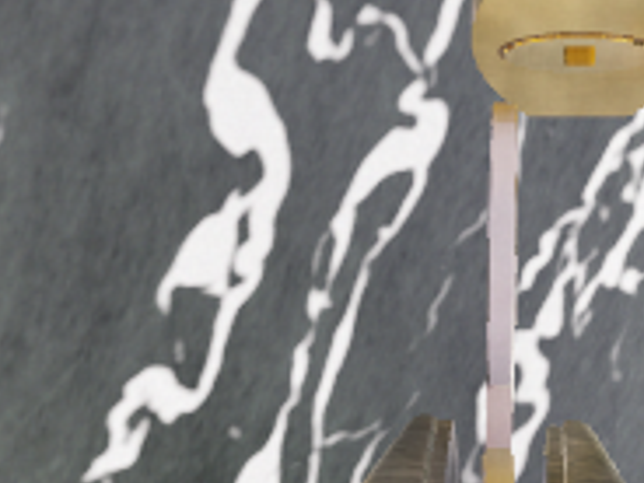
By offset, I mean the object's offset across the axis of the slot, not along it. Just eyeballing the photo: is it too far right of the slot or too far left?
It's too far left.
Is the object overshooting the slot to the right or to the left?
left
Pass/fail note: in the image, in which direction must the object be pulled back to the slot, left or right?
Right
